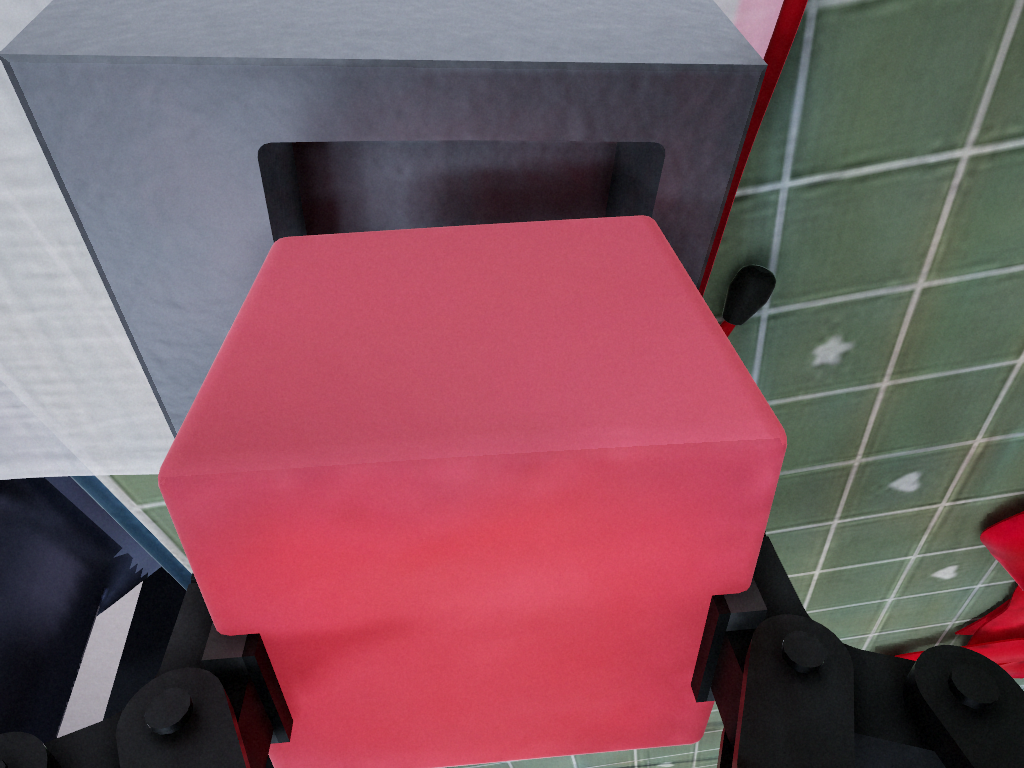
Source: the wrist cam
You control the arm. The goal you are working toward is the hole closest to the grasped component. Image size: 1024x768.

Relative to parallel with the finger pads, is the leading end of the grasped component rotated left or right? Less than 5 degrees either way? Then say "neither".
neither
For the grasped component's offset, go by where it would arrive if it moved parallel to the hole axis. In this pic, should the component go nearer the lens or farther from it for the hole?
Nearer
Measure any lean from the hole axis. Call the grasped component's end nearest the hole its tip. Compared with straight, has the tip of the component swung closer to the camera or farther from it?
farther
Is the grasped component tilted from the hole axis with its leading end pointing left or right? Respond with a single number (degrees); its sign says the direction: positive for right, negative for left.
0
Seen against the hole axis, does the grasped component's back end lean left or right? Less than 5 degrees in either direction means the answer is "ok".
ok
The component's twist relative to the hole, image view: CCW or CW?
CCW
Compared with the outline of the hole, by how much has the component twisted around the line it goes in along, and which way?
Anticlockwise, 3°.
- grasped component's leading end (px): [471, 373]
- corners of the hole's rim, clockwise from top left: [247, 139], [669, 140], [609, 406], [312, 417]
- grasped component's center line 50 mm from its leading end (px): [484, 554]
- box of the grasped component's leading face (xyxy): [266, 212, 652, 499]
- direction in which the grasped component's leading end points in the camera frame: [-0.09, -0.59, 0.80]
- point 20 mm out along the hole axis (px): [469, 361]
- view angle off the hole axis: 39 degrees
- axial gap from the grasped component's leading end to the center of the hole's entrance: 17 mm
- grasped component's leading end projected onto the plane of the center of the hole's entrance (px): [467, 321]
